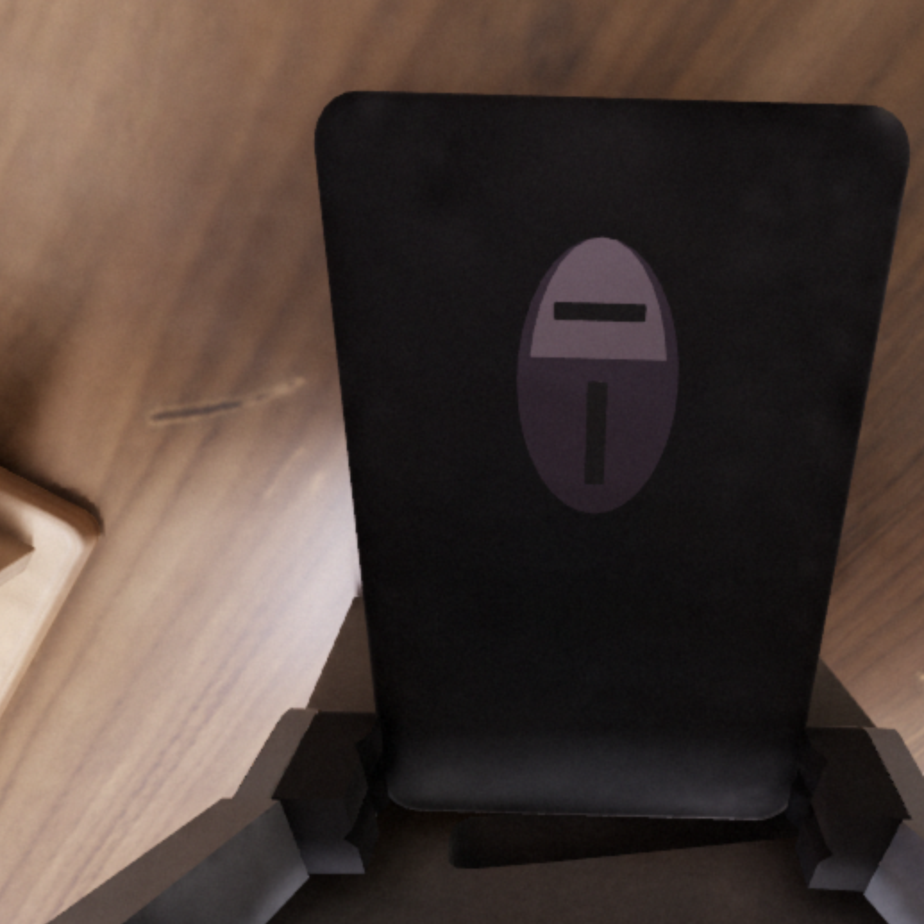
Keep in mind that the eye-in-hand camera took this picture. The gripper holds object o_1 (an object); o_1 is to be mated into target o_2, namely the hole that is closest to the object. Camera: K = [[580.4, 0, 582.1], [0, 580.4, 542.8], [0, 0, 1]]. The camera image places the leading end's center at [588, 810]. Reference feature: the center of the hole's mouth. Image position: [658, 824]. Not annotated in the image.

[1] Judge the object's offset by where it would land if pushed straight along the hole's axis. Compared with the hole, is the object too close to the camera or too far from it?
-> Too close
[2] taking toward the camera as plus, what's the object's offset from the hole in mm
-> +3.5 mm
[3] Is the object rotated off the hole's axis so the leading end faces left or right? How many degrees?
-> 1° right
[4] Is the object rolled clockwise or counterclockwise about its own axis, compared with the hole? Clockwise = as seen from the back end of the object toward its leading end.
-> clockwise
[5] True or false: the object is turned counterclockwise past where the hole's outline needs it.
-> False
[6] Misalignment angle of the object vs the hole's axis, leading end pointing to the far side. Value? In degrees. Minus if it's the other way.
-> -6
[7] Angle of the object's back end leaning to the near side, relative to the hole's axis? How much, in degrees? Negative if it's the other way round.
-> -6
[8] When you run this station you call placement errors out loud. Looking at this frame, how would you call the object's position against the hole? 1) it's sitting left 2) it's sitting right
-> 1
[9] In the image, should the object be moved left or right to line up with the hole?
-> Right
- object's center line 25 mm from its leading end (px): [592, 681]
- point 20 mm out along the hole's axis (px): [667, 738]
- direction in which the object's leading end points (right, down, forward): [-0.02, 0.94, 0.34]
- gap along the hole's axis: 5.8 mm
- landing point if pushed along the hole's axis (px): [587, 833]
